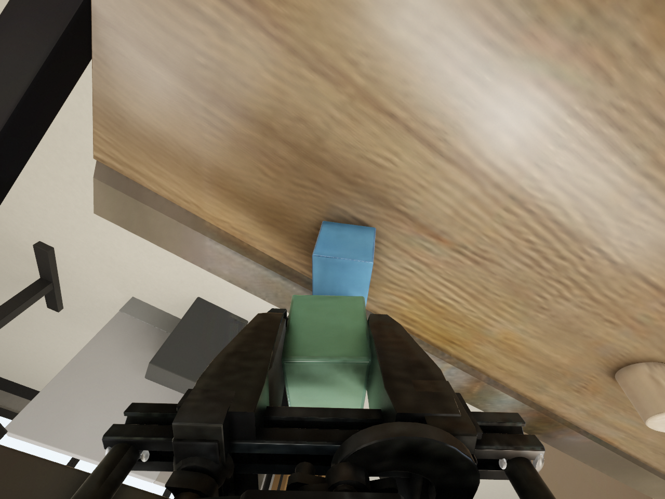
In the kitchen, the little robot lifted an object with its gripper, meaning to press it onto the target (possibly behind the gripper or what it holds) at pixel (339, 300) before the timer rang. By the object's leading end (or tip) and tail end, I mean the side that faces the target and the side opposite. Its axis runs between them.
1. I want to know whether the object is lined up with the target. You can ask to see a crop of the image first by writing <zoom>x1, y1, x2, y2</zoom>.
<zoom>250, 200, 470, 420</zoom>
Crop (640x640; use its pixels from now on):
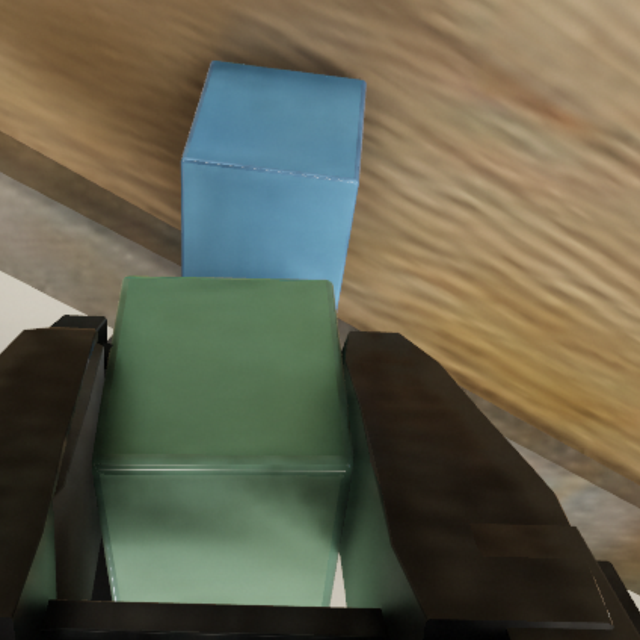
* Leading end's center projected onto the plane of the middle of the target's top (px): (249, 299)
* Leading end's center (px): (226, 408)
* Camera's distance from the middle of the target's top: 15.0 cm
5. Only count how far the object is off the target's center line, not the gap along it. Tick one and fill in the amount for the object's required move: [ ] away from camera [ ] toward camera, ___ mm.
Toward camera, 2.5 mm
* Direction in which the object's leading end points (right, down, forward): [0.01, -0.58, 0.81]
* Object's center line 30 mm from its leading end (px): (221, 599)
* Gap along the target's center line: 23.3 mm
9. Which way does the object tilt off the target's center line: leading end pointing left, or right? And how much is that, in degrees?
Left, 9°
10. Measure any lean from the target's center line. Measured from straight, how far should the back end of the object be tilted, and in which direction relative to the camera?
4°, away from the camera
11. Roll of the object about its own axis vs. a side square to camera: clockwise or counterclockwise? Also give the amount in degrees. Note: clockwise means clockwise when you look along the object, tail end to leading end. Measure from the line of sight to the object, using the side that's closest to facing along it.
0°
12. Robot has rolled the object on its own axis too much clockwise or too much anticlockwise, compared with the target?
anticlockwise
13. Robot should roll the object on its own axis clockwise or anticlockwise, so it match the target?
clockwise
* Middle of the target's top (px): (258, 292)
